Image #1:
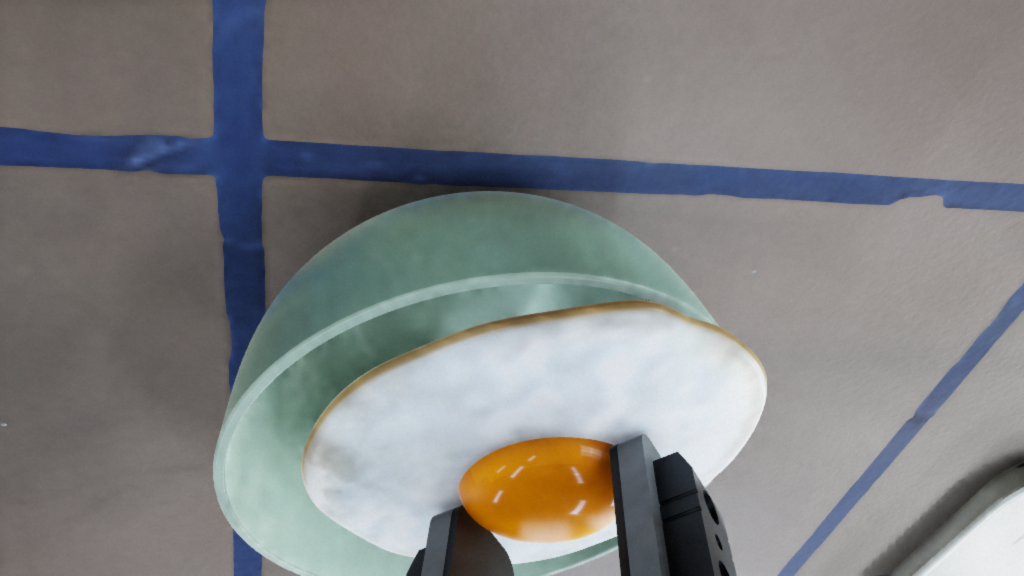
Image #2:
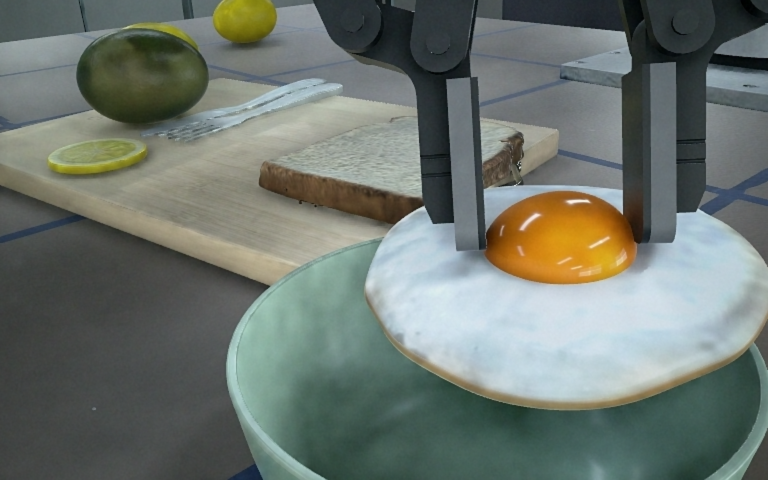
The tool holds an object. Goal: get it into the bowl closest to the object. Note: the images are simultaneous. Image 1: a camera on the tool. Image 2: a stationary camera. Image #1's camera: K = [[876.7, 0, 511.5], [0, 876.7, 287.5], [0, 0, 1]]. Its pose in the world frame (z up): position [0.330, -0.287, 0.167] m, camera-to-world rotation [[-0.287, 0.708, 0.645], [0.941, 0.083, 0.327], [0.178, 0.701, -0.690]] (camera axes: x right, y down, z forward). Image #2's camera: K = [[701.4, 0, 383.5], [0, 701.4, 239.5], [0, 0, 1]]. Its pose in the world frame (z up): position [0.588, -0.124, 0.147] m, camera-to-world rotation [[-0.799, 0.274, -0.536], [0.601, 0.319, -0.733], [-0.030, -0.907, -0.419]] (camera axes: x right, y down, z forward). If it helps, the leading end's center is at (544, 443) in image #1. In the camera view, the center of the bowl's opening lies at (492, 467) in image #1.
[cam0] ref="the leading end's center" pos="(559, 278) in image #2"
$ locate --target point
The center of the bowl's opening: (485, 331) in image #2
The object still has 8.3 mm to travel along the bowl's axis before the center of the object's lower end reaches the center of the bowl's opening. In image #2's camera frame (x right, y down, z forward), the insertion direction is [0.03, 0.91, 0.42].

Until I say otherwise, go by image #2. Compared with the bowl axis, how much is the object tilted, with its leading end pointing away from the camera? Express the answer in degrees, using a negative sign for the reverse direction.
4
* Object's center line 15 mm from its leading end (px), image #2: (561, 223)
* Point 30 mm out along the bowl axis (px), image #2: (490, 212)

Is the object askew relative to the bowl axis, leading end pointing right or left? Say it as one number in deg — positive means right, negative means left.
3

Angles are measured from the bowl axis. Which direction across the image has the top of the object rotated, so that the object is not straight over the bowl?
Left
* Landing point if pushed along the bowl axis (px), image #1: (536, 410)

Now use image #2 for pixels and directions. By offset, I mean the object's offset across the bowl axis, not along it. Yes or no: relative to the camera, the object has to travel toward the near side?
Yes

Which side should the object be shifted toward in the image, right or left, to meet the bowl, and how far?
Left, 16 mm

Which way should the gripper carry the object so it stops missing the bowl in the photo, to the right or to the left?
It should carry it to the left.
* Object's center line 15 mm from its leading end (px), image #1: (558, 511)
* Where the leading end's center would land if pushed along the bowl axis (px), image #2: (557, 308)

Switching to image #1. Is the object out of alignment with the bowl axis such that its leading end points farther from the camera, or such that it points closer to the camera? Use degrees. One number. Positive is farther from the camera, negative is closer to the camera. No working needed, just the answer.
-5

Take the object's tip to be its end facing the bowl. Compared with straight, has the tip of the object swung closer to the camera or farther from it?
closer
